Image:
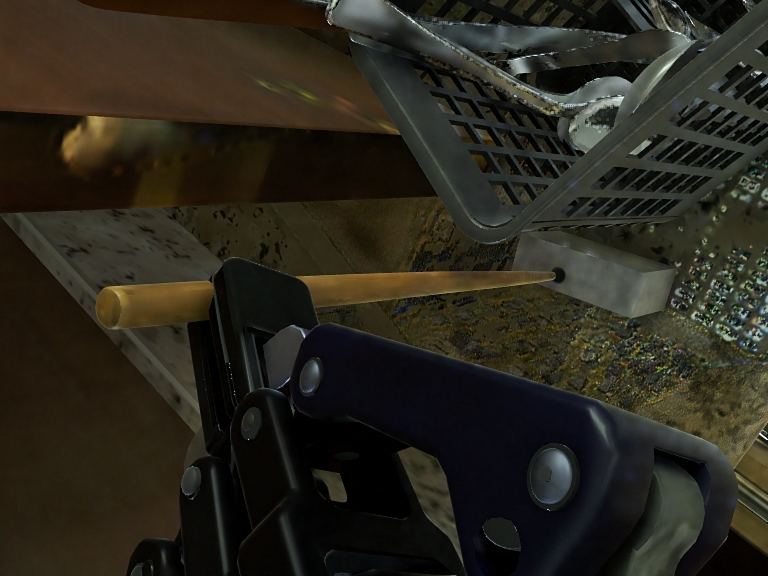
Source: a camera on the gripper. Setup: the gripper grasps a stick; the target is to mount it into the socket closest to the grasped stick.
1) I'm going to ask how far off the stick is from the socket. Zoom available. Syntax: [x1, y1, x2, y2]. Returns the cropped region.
[500, 230, 600, 330]
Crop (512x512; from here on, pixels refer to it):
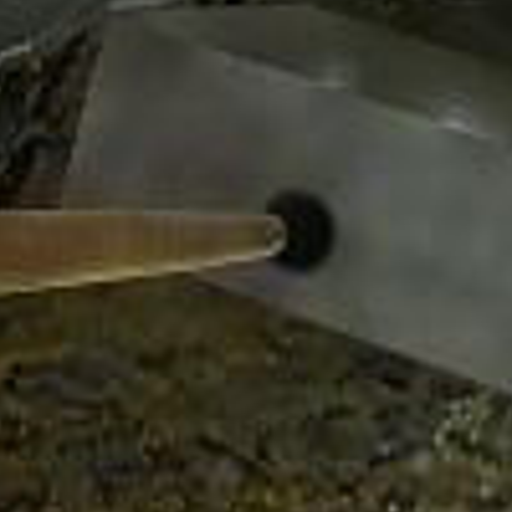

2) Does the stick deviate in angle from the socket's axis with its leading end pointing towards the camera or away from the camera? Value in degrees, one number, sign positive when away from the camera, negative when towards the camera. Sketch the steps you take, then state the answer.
If it were straight, the stick would be seen about 26° from end-on
It's seen about 20° from end-on
Its rear end leans 26 - 20 = 6° towards the camera, so its leading end points away from the camera
Answer: 6

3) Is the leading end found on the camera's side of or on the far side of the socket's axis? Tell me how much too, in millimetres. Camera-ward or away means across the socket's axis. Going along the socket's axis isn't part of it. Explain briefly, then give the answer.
Leading end at (268, 234), socket at (298, 232)
Gap along the axis ≈ 1.2 mm
Pushed straight in, it lands at (275, 233)
Its miss has a component of 23.1 px away from the camera
Scale that way ≈ 11.12 px/mm
Offset = 23.1 / 11.12 = 2.1 mm
Answer: Far side, 2.1 mm

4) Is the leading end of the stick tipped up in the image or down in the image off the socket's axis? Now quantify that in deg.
Down, 1°
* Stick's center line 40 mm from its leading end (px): (77, 248)
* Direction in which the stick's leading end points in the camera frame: [0.53, -0.04, 0.84]
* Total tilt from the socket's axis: 6°
